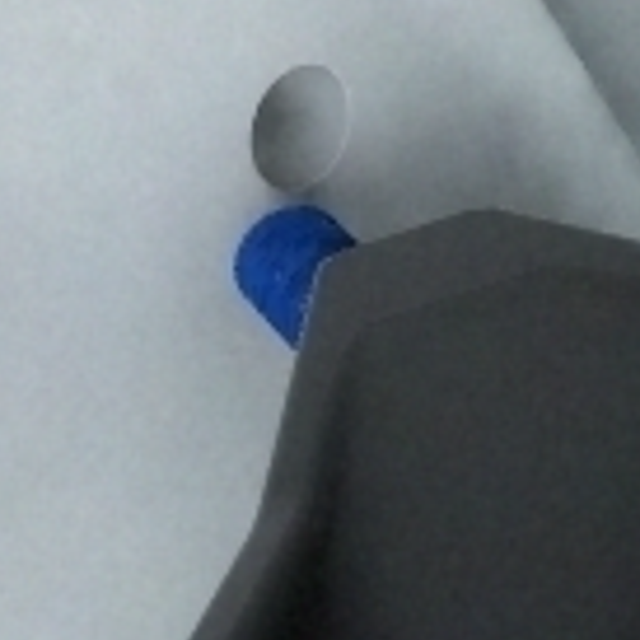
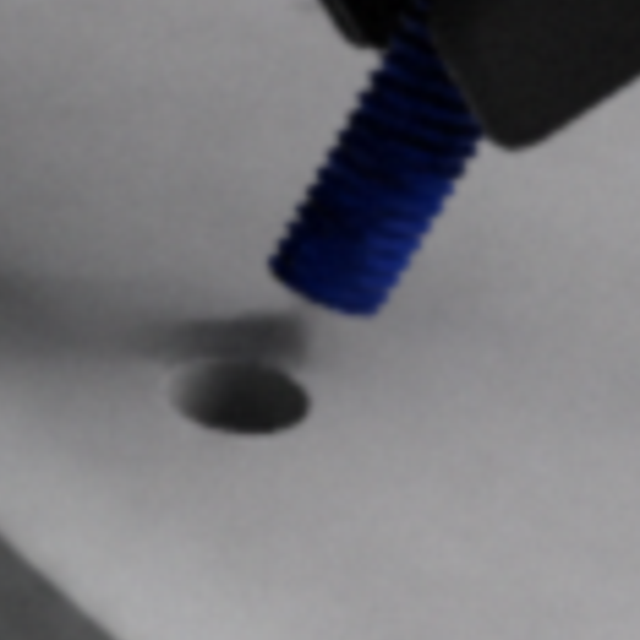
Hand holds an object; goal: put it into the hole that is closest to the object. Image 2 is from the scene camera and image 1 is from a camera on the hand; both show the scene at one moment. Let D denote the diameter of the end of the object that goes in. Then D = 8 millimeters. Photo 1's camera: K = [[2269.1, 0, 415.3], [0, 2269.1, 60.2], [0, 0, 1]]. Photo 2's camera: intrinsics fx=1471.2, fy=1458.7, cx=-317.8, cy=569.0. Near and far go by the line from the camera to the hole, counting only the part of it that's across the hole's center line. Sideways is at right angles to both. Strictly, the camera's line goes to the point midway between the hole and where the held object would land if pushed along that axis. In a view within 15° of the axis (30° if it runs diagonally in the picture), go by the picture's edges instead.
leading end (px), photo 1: [286, 254]
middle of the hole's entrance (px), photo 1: [302, 128]
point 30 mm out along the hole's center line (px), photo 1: [619, 243]
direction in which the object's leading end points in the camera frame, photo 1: [-0.46, -0.36, 0.81]
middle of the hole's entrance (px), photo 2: [235, 393]
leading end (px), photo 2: [321, 288]
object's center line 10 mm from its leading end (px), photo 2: [402, 149]
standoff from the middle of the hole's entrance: 4.5 mm
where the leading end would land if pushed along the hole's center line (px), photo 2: [305, 345]
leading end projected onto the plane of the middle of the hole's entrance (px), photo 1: [245, 237]
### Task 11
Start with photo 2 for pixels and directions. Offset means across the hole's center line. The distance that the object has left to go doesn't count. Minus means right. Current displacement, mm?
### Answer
-3.5 mm
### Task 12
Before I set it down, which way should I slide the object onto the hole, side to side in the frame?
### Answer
Left
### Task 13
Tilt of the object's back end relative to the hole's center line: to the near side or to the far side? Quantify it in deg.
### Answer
far side, 10°
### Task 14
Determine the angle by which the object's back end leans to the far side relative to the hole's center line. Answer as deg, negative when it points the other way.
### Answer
10
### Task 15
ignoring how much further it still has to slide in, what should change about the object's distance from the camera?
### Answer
make it closer
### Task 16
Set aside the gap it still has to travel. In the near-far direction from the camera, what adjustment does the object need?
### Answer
Move it nearer the camera.
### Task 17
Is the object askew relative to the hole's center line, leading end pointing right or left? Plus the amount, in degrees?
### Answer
left, 14°
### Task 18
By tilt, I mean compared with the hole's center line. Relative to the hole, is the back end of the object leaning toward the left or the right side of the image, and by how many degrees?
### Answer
Toward the right side, 14 degrees
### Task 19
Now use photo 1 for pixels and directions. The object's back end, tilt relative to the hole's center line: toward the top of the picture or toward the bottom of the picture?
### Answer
down
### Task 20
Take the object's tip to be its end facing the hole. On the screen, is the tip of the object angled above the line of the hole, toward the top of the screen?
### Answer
Yes
